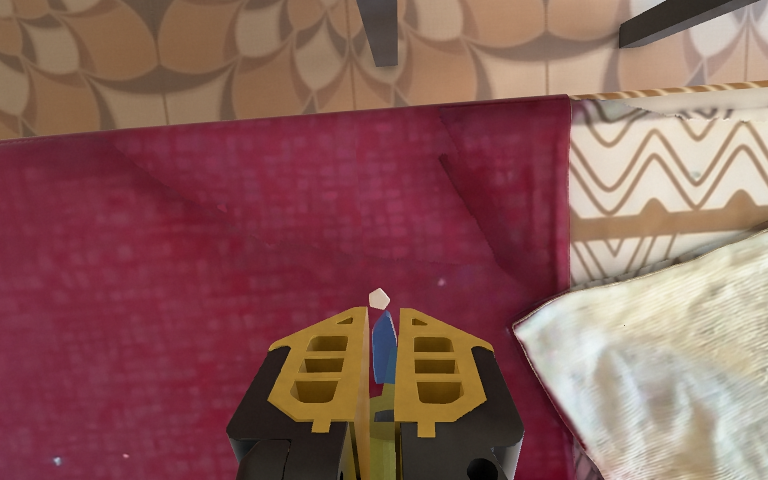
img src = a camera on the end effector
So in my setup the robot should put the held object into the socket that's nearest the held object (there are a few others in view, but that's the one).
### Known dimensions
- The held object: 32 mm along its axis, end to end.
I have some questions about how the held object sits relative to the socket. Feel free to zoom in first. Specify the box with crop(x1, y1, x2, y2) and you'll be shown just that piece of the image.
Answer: crop(310, 290, 500, 480)
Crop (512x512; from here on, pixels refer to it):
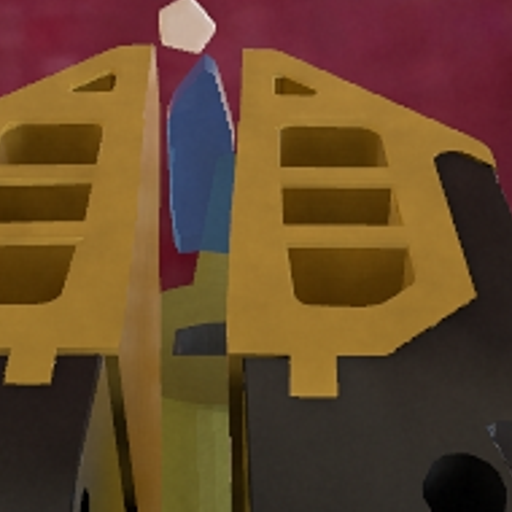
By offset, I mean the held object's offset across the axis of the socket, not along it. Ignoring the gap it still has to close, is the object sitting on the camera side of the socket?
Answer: Yes
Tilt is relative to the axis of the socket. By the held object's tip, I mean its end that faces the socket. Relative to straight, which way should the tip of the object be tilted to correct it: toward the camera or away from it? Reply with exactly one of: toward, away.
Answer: toward
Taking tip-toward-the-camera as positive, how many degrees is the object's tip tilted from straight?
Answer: -23 degrees
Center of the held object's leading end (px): (206, 245)
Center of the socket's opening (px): (226, 338)
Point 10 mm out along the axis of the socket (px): (224, 271)
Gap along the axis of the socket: 17 mm
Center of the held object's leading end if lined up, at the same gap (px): (223, 222)
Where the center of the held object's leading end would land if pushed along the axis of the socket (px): (208, 365)
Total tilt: 23 degrees
